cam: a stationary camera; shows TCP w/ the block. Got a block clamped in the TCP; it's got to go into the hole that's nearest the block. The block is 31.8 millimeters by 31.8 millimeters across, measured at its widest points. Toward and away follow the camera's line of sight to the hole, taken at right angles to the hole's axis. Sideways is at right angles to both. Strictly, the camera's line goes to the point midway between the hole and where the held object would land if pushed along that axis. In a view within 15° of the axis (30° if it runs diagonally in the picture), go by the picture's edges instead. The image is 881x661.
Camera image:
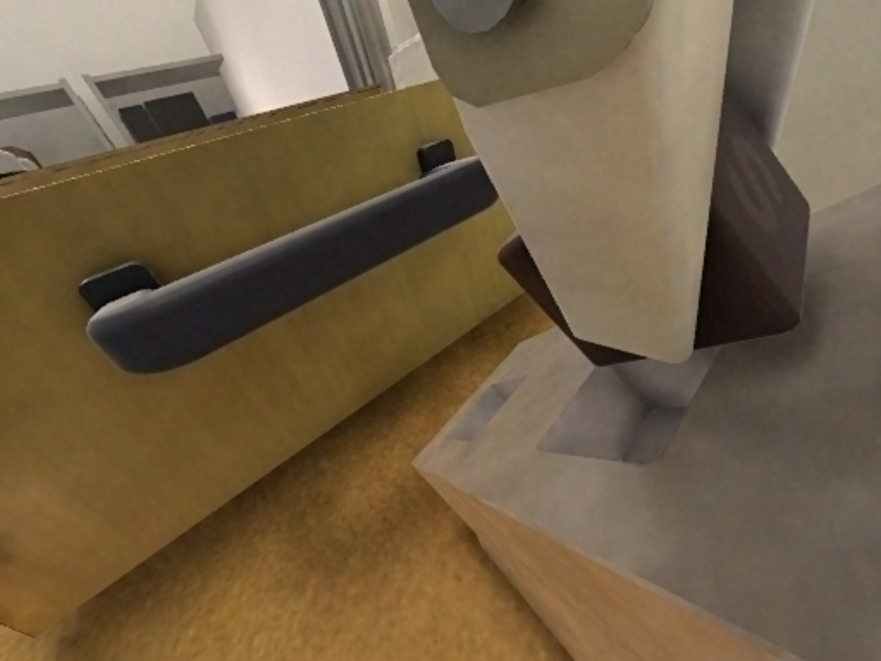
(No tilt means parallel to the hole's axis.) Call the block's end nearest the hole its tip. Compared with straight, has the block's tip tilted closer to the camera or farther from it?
Farther from the camera.
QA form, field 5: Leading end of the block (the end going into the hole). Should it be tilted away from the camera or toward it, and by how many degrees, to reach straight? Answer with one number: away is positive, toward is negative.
-9°
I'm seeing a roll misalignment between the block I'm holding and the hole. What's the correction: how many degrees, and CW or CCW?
7° CW
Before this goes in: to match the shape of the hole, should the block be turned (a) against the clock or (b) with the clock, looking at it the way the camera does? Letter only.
b
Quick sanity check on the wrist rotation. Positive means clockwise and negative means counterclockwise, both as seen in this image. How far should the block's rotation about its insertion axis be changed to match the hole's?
7°
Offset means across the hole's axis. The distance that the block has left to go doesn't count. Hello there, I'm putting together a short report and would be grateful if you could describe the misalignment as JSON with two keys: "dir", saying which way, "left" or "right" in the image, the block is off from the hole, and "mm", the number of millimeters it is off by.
{"dir": "right", "mm": 21}
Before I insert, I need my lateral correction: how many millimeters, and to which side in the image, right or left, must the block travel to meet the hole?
21 mm, left
